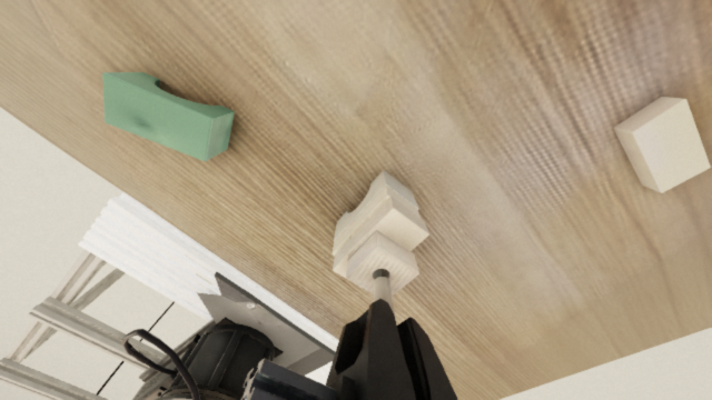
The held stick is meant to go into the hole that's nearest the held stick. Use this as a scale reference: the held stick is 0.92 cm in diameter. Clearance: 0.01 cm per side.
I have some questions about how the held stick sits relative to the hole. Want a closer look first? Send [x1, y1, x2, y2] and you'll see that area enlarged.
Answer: [320, 230, 440, 350]
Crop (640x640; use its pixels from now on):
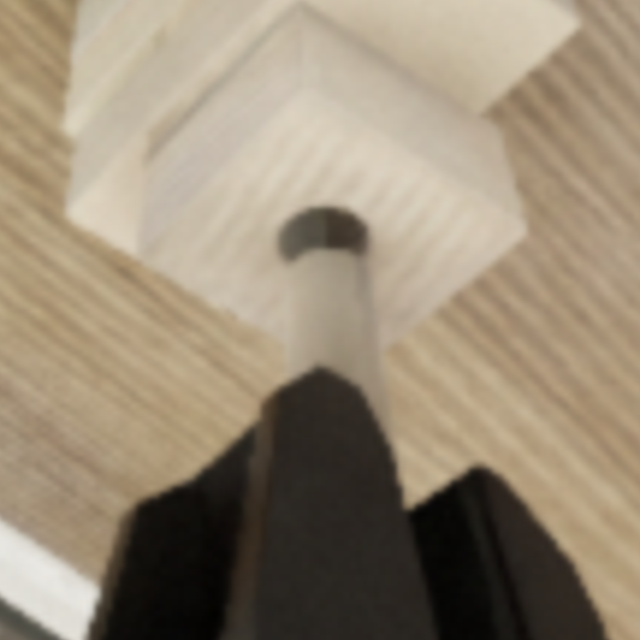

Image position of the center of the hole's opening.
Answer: x=324, y=244

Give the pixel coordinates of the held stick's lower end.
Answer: x=326, y=280

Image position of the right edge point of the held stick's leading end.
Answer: x=371, y=277

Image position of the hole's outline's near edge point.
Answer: x=321, y=209

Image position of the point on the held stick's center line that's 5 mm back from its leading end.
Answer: x=330, y=317

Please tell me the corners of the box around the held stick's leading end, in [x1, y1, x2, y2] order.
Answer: [282, 246, 371, 312]

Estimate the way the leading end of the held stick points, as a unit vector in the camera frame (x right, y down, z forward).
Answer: [0.02, -0.45, 0.89]

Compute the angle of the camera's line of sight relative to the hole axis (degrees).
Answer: 45 degrees

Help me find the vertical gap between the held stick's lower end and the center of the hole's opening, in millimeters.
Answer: 3 mm

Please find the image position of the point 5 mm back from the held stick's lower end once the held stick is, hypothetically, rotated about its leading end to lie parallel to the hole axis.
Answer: x=330, y=318

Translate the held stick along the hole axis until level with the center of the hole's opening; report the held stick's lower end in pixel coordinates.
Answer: x=324, y=255

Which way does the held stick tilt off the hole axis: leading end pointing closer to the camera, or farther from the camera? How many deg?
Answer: farther, 1 degree

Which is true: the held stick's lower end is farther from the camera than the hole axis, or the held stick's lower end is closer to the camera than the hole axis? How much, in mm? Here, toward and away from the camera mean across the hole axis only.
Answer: farther, 2 mm
